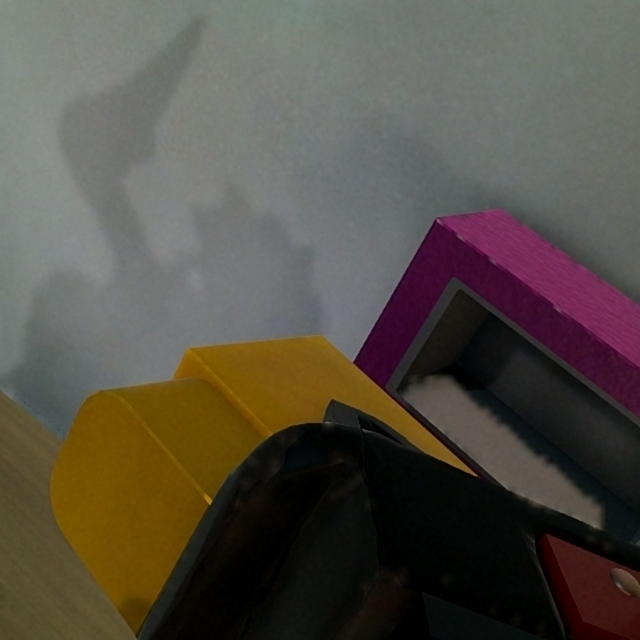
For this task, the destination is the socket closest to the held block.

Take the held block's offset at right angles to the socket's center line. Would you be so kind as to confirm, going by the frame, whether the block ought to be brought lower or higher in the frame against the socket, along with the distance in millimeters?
Higher, 4 mm

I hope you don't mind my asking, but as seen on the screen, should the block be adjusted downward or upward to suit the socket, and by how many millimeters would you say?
Upward, 4 mm

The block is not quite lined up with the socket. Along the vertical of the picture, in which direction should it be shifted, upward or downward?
Upward

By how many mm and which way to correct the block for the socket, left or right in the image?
13 mm right

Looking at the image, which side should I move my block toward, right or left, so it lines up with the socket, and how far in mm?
Right, 13 mm

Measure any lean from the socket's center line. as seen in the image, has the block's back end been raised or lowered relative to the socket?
it's been raised.

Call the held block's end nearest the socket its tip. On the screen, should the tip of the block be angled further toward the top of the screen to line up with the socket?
Yes

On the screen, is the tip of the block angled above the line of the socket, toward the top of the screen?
No
